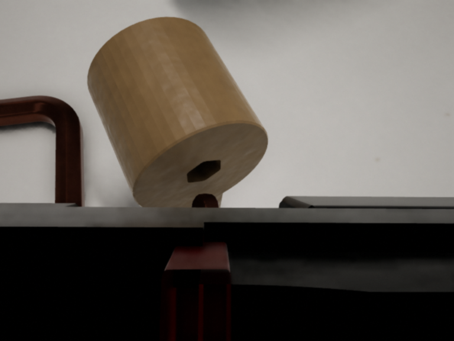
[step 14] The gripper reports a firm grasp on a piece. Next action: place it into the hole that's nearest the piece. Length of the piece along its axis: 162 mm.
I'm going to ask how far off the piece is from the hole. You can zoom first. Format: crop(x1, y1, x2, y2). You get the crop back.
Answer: crop(150, 130, 250, 230)
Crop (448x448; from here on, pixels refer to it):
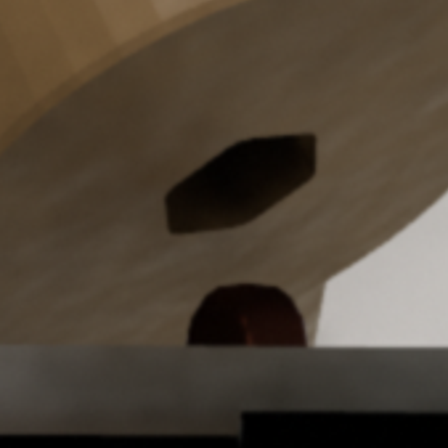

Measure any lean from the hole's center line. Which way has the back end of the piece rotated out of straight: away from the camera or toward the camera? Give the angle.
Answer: Away from the camera, 10°

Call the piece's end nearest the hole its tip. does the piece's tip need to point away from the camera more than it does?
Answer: yes

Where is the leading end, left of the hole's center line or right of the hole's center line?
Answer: left

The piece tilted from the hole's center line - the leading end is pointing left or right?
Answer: right

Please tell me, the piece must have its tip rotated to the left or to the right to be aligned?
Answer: To the left.

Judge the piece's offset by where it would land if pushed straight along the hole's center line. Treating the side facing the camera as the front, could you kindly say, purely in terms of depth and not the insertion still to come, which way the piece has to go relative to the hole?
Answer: Toward the front

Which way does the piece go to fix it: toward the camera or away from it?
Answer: Toward the camera, 3.3 mm.
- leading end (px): [249, 290]
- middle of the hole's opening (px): [242, 184]
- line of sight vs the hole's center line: 64°
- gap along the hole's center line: 5.4 mm
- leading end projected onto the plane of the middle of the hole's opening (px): [215, 223]
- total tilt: 29°
